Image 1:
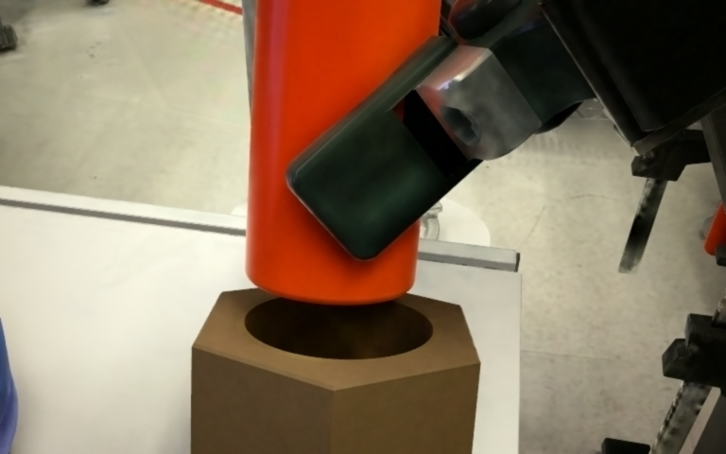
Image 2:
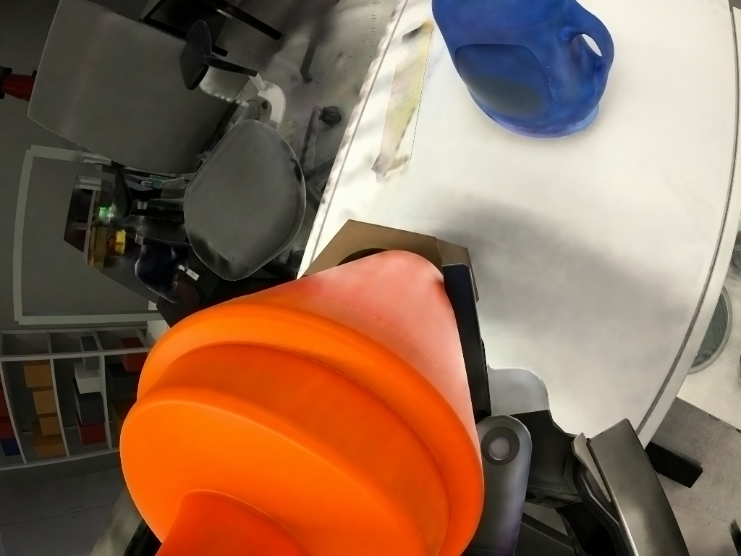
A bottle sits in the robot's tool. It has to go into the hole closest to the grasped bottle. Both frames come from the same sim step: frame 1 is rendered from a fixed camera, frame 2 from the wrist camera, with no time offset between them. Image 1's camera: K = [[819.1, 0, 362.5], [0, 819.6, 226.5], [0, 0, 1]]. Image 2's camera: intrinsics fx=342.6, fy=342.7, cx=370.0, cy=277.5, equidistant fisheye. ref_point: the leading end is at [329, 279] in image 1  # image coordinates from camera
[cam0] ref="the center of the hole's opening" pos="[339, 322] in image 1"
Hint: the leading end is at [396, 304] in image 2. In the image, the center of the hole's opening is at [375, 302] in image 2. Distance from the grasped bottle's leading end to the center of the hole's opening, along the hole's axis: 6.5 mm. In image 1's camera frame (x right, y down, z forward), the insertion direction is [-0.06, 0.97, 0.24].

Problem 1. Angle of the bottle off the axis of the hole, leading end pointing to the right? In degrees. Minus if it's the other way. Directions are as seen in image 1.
-1
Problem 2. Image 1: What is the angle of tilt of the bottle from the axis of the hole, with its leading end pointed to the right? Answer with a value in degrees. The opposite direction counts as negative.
-1
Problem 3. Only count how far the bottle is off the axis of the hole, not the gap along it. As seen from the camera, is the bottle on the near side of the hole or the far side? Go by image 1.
far
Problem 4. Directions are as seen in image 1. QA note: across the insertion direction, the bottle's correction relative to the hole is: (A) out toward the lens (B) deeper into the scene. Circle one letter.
A
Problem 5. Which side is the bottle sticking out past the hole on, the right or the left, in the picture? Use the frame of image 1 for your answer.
left
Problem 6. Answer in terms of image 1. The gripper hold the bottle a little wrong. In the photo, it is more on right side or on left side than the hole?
Left side
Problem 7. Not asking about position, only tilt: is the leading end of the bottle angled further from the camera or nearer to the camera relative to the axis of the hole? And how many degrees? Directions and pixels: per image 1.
0°
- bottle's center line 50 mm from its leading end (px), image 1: [347, 29]
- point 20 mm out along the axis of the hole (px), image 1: [344, 224]
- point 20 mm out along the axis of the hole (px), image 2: [363, 315]
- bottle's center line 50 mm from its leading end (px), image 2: [364, 359]
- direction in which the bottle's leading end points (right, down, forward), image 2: [0.19, -0.12, 0.97]
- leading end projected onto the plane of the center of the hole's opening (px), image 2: [398, 300]
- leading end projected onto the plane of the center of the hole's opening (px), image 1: [328, 308]
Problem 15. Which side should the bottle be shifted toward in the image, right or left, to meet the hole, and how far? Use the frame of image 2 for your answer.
Left, 8.0 mm
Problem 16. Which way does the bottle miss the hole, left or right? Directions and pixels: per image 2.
right
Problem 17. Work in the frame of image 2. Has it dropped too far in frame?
No
